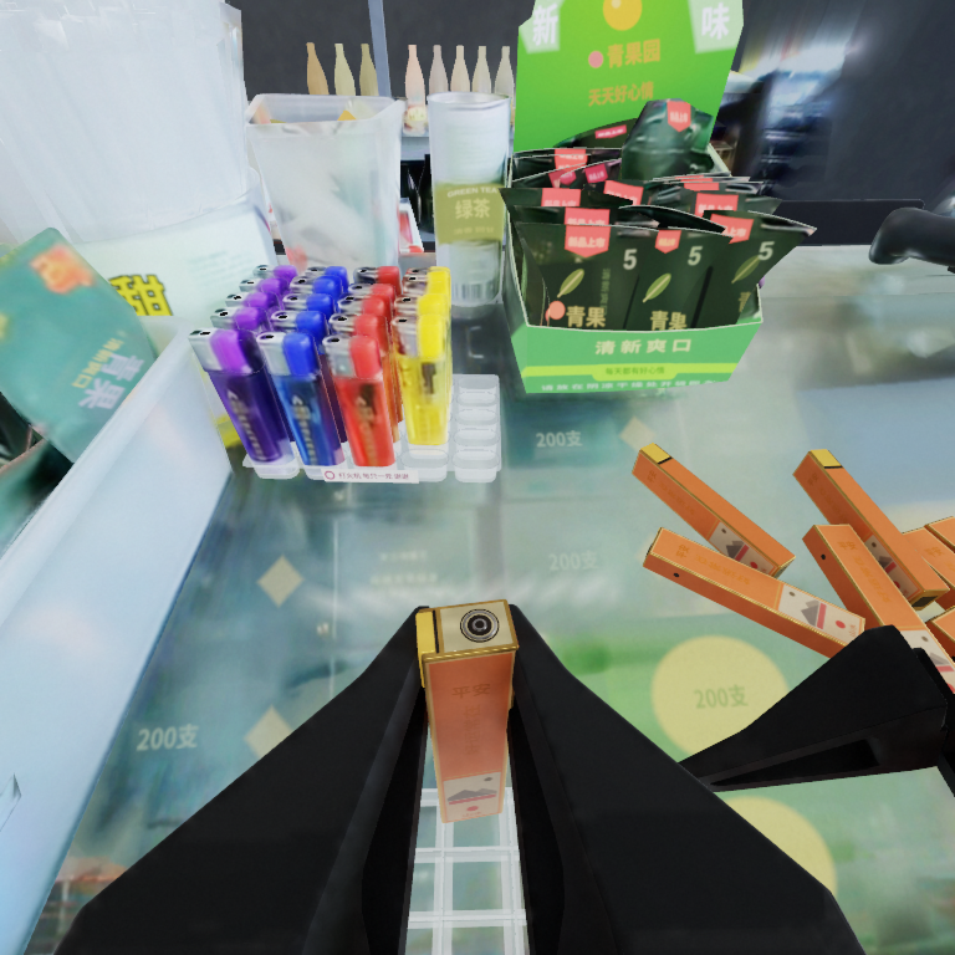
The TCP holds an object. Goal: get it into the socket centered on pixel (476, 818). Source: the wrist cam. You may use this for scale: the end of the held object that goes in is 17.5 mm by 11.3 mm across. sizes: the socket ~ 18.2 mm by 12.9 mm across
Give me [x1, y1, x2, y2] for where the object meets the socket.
[320, 660, 560, 900]
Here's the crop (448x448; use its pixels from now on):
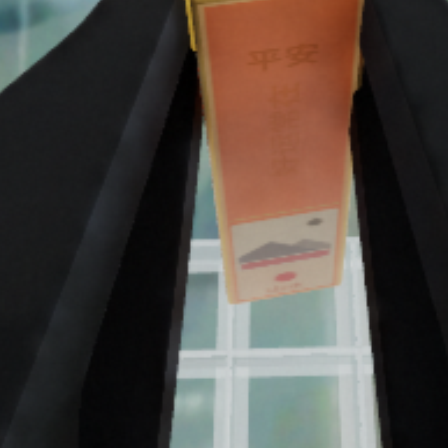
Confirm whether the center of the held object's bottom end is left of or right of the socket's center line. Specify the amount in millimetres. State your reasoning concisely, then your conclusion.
Leading end at [280, 254], socket at [293, 295]
Gap along the axis ≈ 3.7 mm
Pushed straight in, it lands at [280, 259]
Its miss has a component of 12.7 px left
Scale that way ≈ 6.43 px/mm
Offset = 12.7 / 6.43 = 2.0 mm
Answer: 2.0 mm left
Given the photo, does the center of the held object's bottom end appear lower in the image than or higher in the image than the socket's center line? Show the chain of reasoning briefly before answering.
Leading end at [280, 254], socket at [293, 295]
Gap along the axis ≈ 3.7 mm
Pushed straight in, it lands at [280, 259]
Its miss has a component of 35.9 px up in the image
Scale that way ≈ 7.76 px/mm
Offset = 35.9 / 7.76 = 4.6 mm
Answer: higher
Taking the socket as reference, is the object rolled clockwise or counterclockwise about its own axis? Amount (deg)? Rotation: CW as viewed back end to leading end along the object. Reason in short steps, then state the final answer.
Across its leading end, its midline runs from [224, 264] to [336, 244]
Matched to the socket, that would run from [224, 256] to [337, 252]
So it's rolled about 7° counterclockwise
Answer: 7° counterclockwise
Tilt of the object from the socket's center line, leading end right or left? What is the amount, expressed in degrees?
1° right
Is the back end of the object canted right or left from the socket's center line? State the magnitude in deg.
1° left
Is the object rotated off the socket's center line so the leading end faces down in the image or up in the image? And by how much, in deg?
9° down
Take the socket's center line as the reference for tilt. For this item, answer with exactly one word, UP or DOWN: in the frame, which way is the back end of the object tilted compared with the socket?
UP
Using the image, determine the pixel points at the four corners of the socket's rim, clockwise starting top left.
[234, 247], [348, 243], [355, 345], [233, 350]
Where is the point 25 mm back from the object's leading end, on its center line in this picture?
[279, 184]
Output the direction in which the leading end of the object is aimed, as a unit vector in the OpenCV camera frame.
[0.00, 0.79, 0.61]
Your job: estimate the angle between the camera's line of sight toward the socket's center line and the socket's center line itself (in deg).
8
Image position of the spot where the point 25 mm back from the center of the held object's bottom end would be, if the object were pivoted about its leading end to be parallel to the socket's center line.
[280, 215]
